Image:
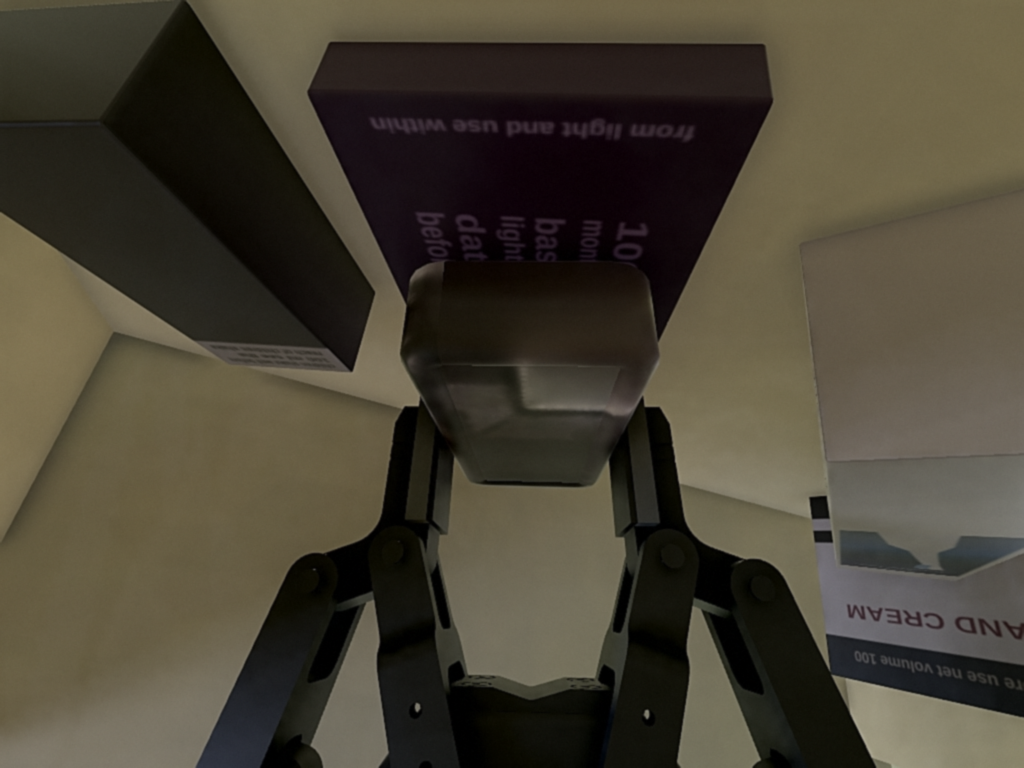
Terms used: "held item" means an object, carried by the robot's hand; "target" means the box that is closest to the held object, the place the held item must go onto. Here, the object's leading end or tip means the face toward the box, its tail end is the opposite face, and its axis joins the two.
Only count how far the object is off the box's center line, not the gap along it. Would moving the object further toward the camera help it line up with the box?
Yes

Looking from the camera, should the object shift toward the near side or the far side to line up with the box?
Near side

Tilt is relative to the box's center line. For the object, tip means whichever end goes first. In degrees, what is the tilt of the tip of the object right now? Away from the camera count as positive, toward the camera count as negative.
+2°

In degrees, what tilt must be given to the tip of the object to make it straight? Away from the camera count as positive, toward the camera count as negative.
-2°

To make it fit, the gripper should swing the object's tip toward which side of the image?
Right

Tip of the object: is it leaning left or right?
Left.

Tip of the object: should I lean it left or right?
Right.
